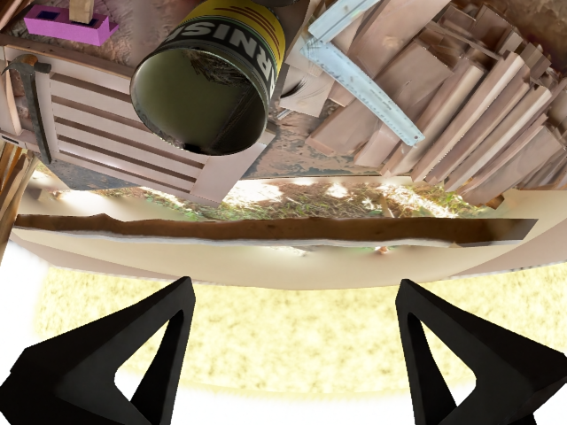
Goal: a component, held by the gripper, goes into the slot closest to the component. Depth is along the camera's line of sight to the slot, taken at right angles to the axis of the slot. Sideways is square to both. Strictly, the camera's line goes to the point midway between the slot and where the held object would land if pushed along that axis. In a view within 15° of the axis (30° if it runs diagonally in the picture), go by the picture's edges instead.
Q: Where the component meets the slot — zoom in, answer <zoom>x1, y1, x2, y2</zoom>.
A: <zoom>40, 0, 140, 100</zoom>
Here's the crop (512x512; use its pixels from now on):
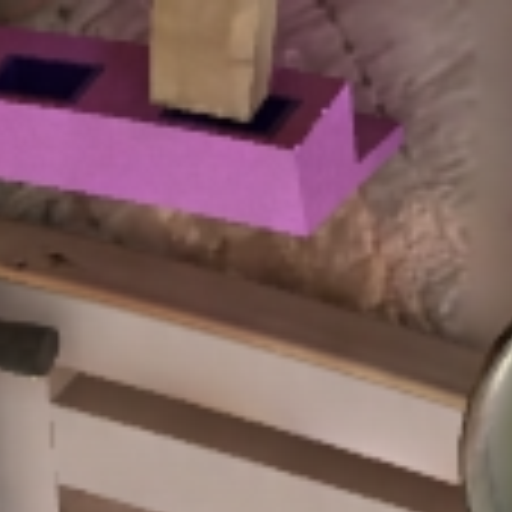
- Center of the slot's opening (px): (230, 108)
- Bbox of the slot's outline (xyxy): [170, 83, 291, 133]
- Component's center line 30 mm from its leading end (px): (212, 30)
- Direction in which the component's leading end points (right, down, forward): [-0.58, 0.08, 0.81]
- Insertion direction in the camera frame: [-0.42, 0.14, 0.89]
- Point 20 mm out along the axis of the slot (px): (222, 60)
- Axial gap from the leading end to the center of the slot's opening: 3 mm
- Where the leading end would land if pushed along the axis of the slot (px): (211, 107)
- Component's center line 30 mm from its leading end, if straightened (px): (197, 26)
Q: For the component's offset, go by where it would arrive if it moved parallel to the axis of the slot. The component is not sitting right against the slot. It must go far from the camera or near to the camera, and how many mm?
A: Near to the camera, by 3 mm.
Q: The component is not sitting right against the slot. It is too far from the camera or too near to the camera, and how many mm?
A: Too far from the camera, by 3 mm.
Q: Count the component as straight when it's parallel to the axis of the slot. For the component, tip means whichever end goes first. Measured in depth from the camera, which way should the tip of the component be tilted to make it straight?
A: Toward the camera
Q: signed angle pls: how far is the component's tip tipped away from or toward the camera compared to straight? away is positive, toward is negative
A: +7°
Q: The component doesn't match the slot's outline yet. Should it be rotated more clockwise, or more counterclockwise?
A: It should be rotated more clockwise.
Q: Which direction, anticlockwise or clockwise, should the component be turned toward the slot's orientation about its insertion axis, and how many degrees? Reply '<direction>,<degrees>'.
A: clockwise,6
